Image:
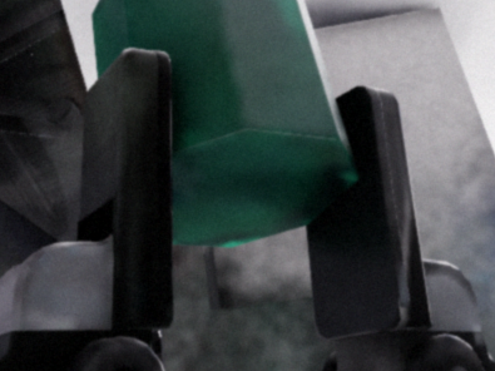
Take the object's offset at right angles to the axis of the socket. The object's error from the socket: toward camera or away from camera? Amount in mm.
Toward camera, 1 mm.

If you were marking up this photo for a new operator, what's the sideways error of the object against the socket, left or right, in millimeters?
Left, 5 mm

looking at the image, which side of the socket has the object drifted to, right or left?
left

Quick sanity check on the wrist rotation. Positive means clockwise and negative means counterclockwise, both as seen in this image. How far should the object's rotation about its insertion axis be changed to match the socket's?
3°

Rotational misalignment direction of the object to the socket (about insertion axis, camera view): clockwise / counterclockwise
counterclockwise

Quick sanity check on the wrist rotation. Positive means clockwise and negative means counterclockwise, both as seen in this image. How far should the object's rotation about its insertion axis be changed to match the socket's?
3°

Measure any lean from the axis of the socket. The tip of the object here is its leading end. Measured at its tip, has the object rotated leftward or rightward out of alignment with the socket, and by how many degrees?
Rightward, 12°
